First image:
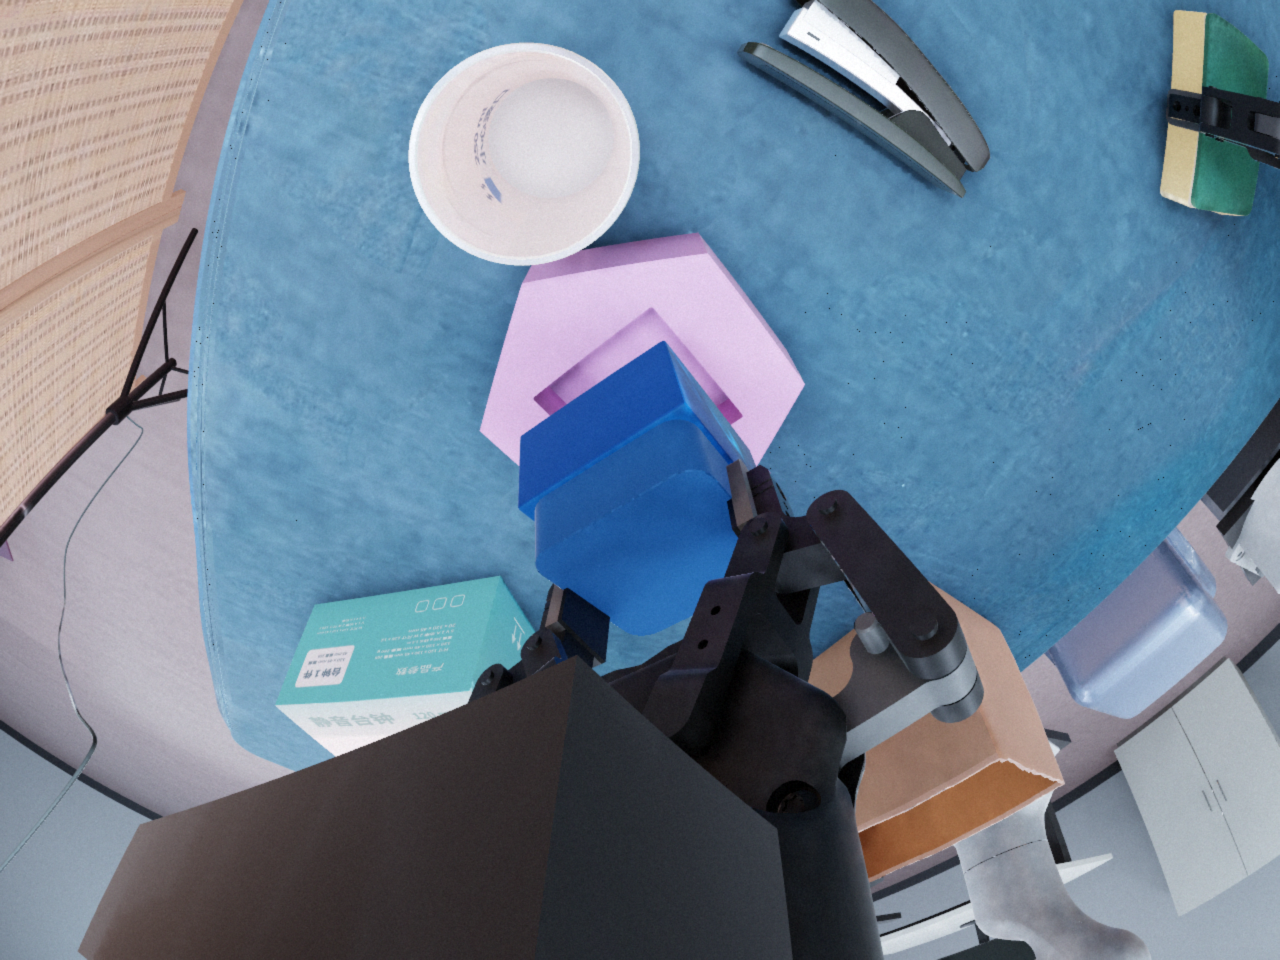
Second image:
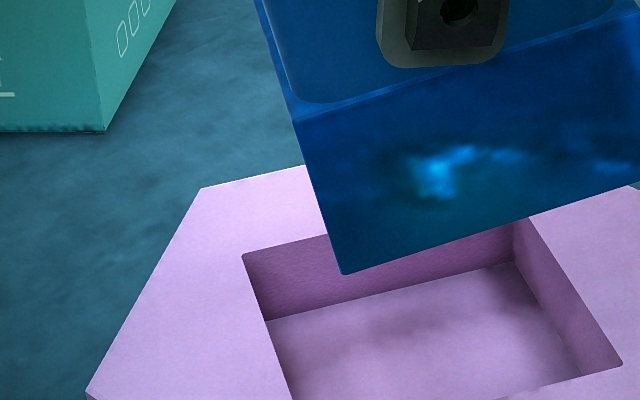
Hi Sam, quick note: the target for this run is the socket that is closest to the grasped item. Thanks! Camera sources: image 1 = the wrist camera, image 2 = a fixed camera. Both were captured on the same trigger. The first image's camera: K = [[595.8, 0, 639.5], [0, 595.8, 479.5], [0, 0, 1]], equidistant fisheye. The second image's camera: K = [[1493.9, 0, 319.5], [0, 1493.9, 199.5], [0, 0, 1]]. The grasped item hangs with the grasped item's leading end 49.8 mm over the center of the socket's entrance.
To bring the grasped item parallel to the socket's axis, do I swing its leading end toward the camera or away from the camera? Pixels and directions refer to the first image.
away
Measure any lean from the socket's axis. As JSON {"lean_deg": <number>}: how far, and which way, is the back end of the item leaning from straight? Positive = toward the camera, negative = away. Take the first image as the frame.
{"lean_deg": -6}
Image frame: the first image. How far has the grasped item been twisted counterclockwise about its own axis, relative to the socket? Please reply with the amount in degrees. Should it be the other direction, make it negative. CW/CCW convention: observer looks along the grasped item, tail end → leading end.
-4
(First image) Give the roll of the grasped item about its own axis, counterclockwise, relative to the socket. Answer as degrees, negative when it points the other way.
-4
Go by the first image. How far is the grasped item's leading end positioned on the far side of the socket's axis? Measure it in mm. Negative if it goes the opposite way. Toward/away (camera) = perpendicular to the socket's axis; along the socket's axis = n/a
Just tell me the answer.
-12.2
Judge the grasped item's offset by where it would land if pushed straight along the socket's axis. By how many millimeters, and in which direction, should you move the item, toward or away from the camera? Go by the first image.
12.2 mm away from the camera
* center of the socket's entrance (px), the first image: (639, 406)
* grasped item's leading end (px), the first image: (639, 443)
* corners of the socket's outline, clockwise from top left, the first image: (532, 398), (651, 306), (743, 416), (629, 491)
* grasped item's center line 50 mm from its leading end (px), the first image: (659, 541)
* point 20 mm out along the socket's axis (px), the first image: (639, 429)
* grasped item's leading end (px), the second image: (459, 132)
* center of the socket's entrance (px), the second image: (419, 306)
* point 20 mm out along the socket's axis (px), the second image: (414, 237)
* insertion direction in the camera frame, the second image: [0.10, 0.81, 0.58]
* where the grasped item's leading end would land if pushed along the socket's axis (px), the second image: (470, 314)
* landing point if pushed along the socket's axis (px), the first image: (638, 383)
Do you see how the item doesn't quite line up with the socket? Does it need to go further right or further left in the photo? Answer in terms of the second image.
It needs to go further left.
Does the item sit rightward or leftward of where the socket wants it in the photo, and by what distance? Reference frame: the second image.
Rightward, 11.4 mm
